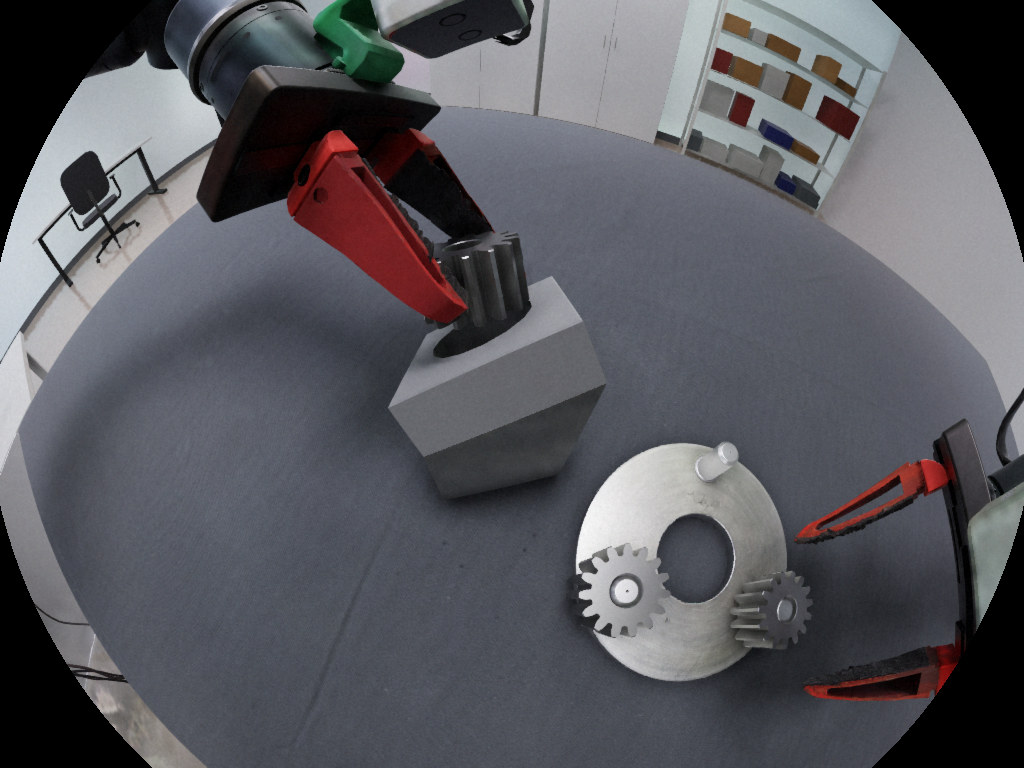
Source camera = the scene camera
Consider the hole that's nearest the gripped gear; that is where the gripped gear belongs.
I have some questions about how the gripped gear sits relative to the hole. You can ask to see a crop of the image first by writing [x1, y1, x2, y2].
[380, 180, 590, 390]
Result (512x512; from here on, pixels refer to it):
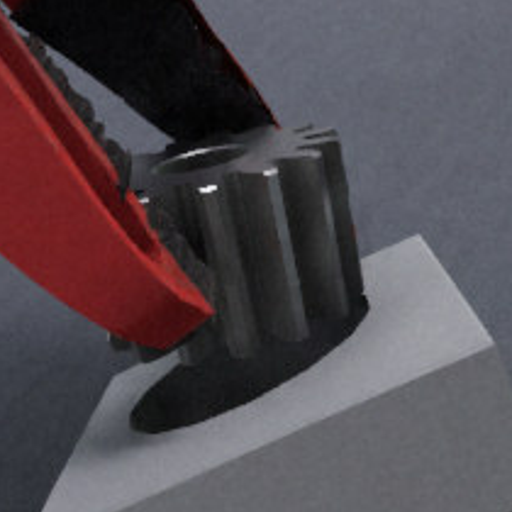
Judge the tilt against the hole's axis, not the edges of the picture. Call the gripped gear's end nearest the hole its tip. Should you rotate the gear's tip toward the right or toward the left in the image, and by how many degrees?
Toward the right, 14°
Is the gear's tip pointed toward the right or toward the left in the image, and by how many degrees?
Toward the left, 14°
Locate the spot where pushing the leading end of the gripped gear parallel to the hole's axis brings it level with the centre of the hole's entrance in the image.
(259, 353)
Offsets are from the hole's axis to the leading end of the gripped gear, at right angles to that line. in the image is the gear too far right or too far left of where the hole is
too far right
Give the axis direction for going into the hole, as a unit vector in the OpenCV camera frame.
[0.42, 0.80, 0.43]
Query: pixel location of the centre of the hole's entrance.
(246, 357)
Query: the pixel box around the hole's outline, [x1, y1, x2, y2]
[129, 292, 368, 433]
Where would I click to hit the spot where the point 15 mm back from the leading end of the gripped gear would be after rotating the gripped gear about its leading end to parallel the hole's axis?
(192, 225)
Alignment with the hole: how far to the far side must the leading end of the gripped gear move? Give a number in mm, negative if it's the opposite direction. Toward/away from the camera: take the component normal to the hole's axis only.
+1.5
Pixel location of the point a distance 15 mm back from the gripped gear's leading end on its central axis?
(215, 219)
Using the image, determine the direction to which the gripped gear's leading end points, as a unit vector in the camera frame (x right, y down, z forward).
[0.17, 0.81, 0.56]
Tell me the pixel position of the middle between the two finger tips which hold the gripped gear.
(231, 275)
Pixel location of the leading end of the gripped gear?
(235, 306)
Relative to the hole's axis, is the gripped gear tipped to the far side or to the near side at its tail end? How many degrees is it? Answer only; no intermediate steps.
10° to the near side
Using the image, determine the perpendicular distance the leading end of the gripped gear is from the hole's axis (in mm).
2.8
